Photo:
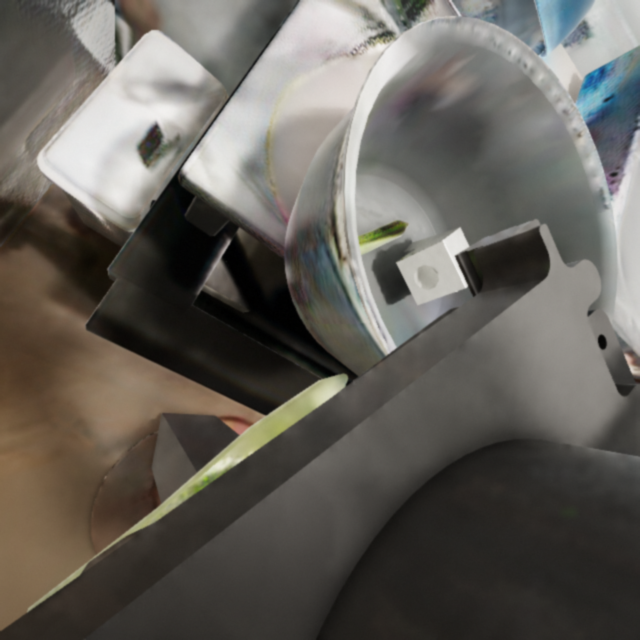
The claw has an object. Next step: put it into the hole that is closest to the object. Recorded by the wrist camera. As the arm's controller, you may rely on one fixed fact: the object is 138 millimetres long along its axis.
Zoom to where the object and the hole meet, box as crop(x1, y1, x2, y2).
crop(200, 180, 480, 460)
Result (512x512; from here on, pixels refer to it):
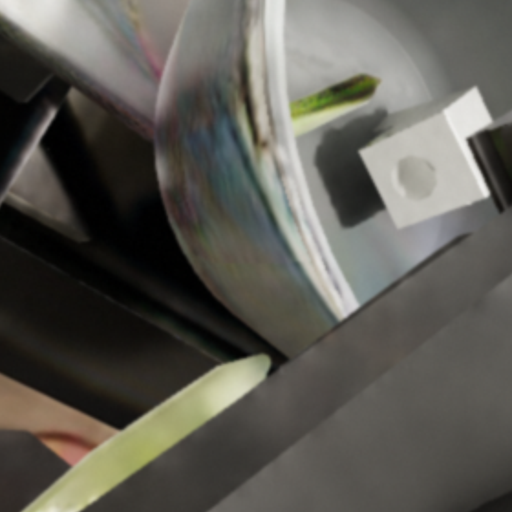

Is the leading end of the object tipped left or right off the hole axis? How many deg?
right, 3.7°

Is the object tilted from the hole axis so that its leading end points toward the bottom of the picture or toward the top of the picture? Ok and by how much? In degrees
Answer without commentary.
up, 1.4°

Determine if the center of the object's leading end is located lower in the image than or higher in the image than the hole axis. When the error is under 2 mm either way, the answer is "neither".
lower

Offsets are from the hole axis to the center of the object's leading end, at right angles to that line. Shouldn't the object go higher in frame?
Yes
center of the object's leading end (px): (265, 360)
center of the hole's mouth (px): (413, 178)
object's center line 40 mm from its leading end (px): (166, 446)
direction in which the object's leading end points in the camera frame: [0.62, -0.40, 0.68]
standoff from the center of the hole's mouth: 118 mm
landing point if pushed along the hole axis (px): (417, 209)
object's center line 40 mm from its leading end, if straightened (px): (175, 448)
